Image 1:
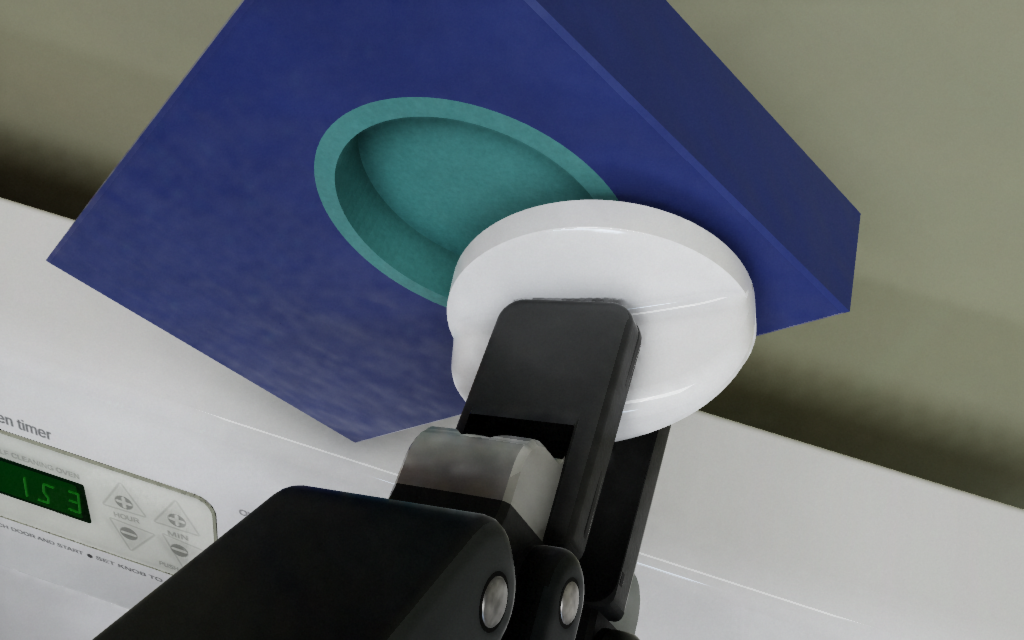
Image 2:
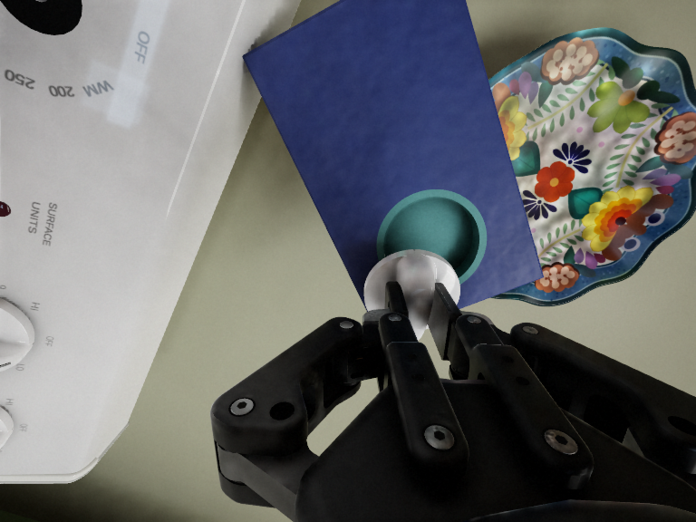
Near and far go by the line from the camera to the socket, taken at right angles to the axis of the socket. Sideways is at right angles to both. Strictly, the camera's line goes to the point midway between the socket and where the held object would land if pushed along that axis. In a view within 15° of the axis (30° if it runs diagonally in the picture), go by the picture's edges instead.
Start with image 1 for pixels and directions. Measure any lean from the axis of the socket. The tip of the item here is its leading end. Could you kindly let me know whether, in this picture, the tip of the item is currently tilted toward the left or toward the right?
The tip is tilted toward the left.
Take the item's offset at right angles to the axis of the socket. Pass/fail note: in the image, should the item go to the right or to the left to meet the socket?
To the left
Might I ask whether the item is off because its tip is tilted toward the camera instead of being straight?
No
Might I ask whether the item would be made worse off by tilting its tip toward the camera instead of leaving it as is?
No
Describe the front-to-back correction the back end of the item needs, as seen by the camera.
Leaning away from the camera
